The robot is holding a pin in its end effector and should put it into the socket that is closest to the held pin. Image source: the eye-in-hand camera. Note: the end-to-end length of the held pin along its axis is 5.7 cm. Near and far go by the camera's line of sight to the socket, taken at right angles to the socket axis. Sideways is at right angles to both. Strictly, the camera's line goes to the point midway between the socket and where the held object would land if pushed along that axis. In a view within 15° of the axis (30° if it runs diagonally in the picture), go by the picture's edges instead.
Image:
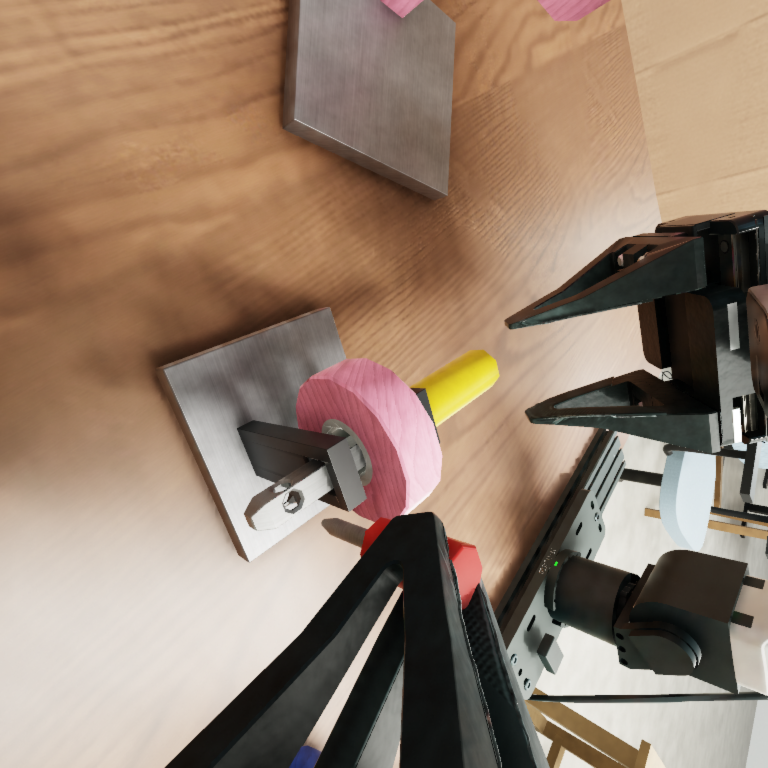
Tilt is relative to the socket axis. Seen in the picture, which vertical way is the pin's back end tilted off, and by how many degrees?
Up, 2°
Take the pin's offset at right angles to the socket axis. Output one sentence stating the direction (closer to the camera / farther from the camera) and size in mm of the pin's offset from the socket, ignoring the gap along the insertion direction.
The pin is 1.8 mm closer to the camera.
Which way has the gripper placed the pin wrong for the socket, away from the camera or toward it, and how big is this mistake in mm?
Toward the camera, 1.8 mm.
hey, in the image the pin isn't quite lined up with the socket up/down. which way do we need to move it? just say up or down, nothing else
up
